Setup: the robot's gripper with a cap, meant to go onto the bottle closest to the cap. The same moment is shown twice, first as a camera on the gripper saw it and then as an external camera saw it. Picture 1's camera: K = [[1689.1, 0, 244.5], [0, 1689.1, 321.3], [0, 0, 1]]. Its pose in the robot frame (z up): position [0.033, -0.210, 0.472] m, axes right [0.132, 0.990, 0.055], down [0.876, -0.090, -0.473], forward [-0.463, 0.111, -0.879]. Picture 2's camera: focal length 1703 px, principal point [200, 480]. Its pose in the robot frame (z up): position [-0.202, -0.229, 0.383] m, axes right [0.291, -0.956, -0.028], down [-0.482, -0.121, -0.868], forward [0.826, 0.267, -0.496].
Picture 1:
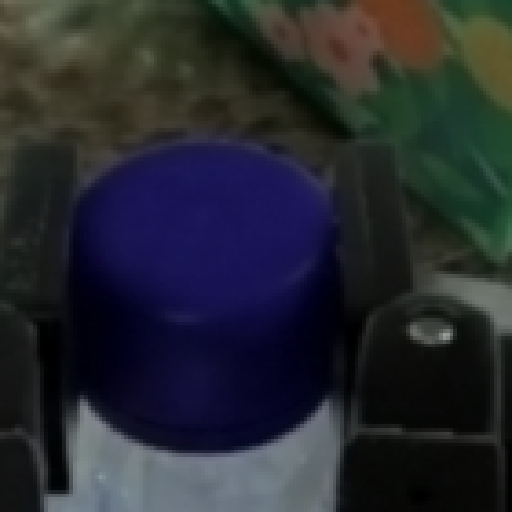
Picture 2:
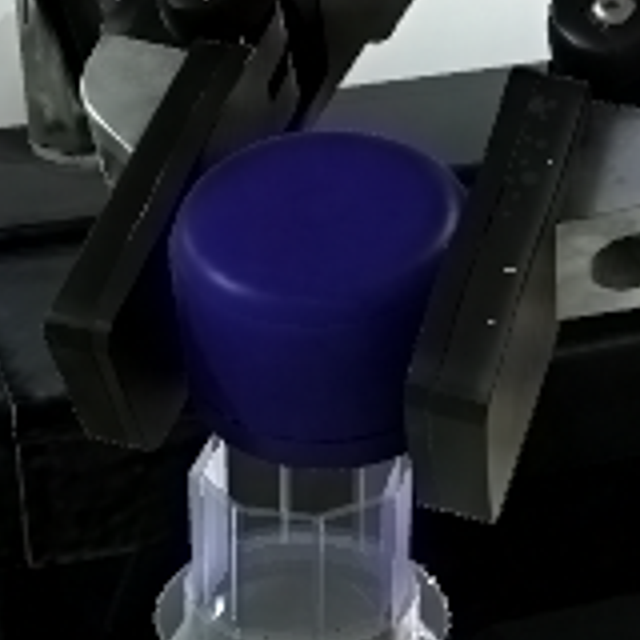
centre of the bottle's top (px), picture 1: [234, 417]
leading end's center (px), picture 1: [206, 356]
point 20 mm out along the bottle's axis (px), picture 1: [243, 337]
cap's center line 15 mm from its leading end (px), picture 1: [203, 255]
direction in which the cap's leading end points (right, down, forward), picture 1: [0.01, 0.71, 0.70]
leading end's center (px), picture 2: [330, 368]
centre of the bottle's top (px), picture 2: [301, 464]
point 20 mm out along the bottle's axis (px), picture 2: [301, 290]
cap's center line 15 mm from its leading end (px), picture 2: [323, 252]
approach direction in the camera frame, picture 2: [0.03, 0.87, 0.50]
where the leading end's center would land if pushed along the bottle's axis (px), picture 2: [329, 476]
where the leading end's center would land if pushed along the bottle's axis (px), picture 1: [202, 405]
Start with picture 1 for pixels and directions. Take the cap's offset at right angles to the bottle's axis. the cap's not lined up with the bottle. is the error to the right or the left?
to the left
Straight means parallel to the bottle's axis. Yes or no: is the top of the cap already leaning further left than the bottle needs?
yes
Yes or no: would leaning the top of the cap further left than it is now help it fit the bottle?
no
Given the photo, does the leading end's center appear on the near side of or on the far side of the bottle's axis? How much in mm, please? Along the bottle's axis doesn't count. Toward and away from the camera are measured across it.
1.1 mm to the far side
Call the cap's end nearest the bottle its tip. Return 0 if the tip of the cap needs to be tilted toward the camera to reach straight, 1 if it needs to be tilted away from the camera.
1
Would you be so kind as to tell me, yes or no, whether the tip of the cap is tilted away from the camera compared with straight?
No
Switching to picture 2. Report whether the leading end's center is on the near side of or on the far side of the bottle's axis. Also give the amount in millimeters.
2.7 mm to the near side
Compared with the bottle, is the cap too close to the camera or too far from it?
Too close
